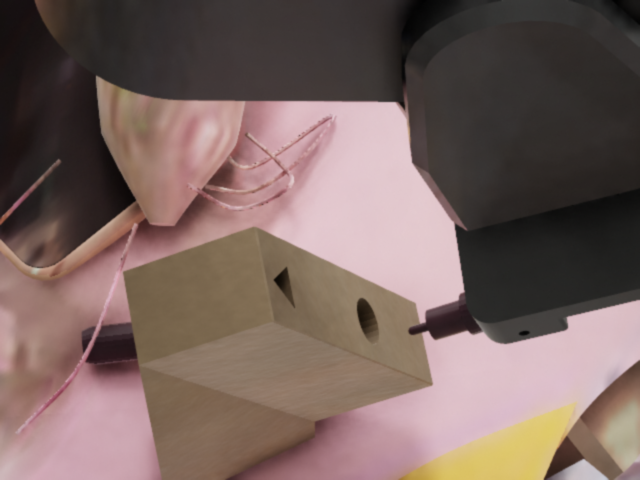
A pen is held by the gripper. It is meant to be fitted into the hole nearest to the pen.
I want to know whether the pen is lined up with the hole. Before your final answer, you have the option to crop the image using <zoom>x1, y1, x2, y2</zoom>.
<zoom>350, 290, 490, 430</zoom>
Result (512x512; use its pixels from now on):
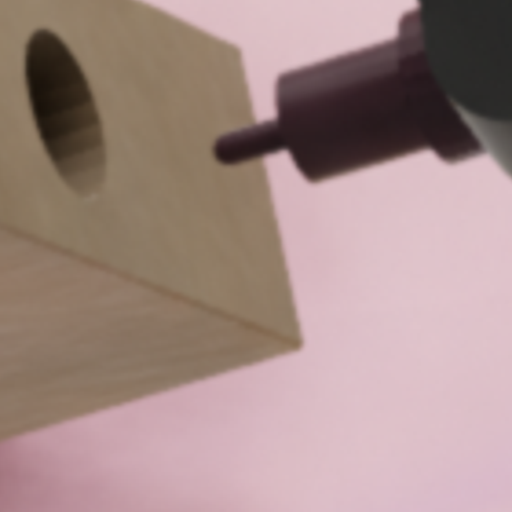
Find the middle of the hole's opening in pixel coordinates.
(66, 114)
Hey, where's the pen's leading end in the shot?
(214, 154)
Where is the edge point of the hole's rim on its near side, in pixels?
(35, 123)
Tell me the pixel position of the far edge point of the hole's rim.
(95, 105)
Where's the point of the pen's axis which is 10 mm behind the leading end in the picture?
(334, 117)
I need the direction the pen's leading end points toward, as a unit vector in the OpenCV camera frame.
[-0.88, 0.29, 0.36]
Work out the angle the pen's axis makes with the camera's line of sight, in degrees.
70 deg
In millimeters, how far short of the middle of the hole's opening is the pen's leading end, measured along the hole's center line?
10.5 mm
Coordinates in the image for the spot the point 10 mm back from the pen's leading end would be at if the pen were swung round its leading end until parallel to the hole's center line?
(334, 116)
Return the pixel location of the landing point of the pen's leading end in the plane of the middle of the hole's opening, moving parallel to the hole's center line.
(89, 193)
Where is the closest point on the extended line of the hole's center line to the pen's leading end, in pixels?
(190, 74)
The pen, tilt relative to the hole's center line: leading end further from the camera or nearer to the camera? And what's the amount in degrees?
0 deg
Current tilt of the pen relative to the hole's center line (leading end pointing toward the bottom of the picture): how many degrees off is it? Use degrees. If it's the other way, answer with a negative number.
0
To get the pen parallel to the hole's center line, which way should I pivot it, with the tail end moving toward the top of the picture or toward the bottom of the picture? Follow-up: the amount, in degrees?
0 deg
